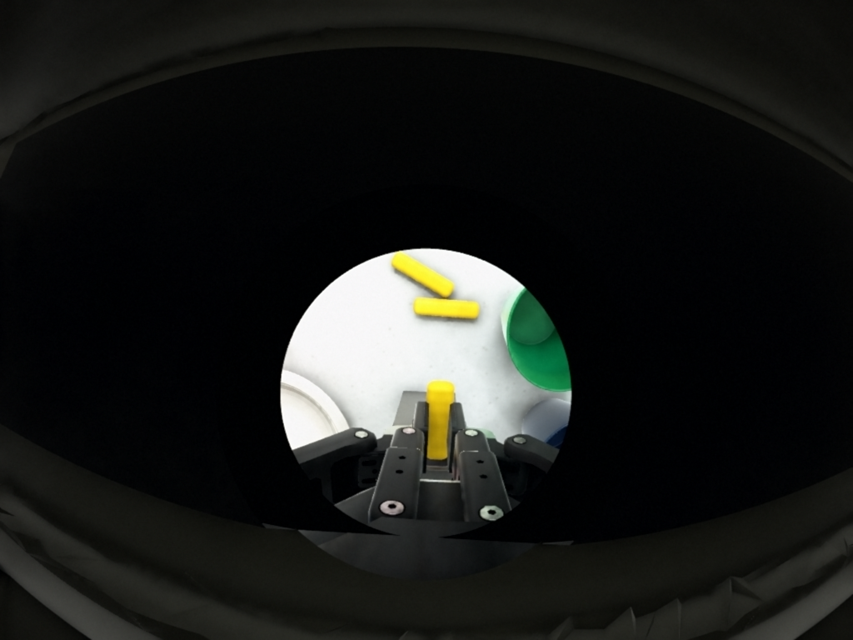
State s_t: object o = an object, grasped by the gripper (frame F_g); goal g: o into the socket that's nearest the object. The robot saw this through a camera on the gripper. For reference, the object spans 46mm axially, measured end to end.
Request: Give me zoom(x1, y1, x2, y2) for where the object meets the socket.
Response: zoom(380, 370, 520, 510)
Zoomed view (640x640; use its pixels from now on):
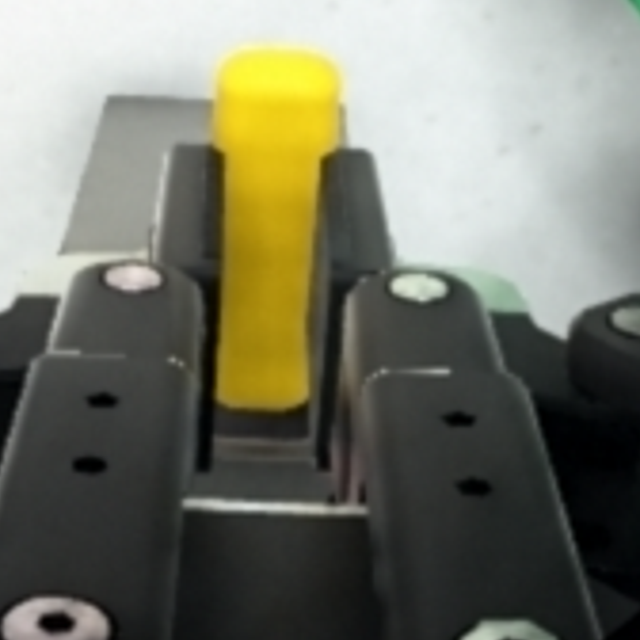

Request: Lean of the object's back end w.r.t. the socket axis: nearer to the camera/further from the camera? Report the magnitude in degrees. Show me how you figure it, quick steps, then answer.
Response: If it were straight, the object would be seen about 61° from end-on
It's seen about 53° from end-on
Its back end leans 61 - 53 = 8° nearer to the camera, so its leading end points further from the camera
Answer: nearer, 8 degrees

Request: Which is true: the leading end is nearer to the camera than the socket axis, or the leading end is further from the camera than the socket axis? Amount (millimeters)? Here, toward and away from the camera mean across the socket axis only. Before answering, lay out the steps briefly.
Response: Leading end at (256, 396), socket at (260, 416)
Gap along the axis ≈ 3.6 mm
Pushed straight in, it lands at (255, 422)
Its miss has a component of 6.4 px nearer to the camera
Scale that way ≈ 3.99 px/mm
Offset = 6.4 / 3.99 = 1.6 mm
Answer: nearer, 1.6 mm
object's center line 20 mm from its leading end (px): (267, 256)
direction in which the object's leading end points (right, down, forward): [-0.05, 0.96, 0.27]
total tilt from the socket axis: 8 degrees
